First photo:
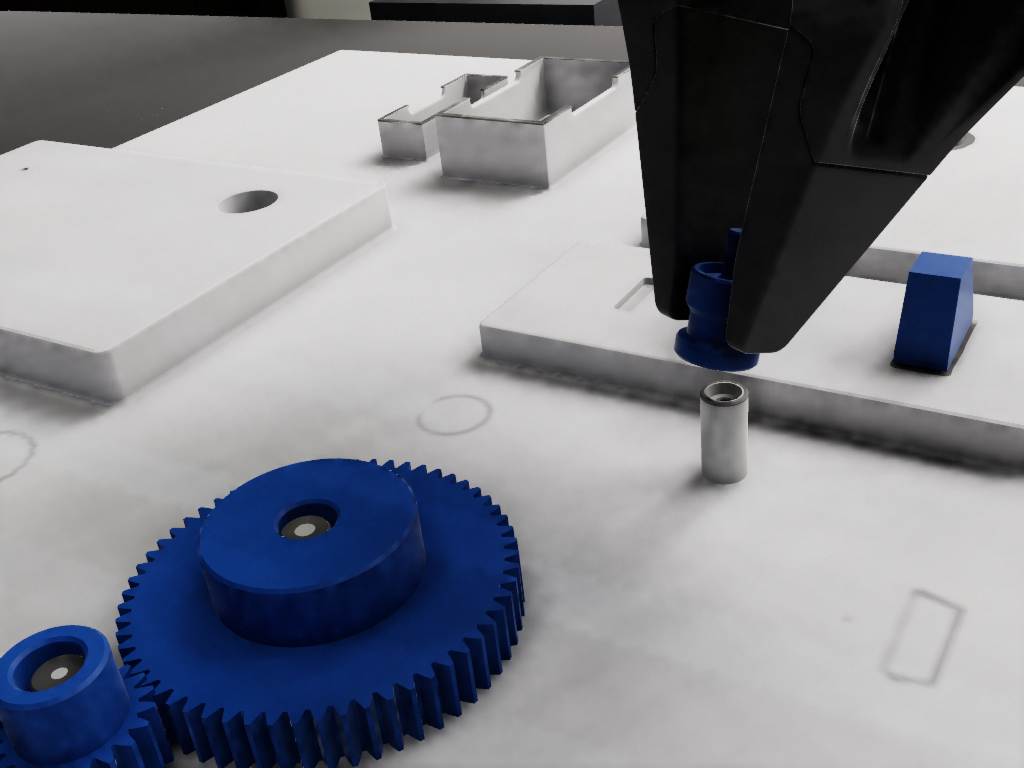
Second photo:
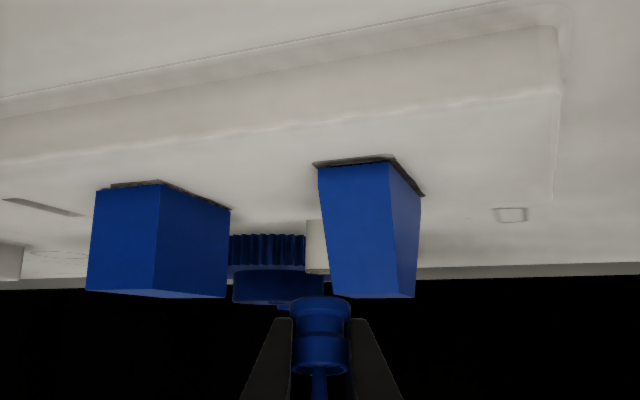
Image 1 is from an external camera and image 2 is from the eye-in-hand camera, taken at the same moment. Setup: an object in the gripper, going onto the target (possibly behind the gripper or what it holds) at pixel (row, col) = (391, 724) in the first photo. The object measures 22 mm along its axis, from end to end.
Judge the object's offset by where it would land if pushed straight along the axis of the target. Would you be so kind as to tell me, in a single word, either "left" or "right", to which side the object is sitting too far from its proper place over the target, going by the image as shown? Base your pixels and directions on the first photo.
left
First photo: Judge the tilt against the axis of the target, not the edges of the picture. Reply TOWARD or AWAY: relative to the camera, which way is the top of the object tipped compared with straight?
AWAY
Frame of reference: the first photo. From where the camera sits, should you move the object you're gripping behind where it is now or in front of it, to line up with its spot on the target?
Behind
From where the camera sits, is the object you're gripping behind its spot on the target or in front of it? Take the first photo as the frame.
In front
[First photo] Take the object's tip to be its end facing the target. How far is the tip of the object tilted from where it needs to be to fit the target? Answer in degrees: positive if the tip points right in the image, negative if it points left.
-11°
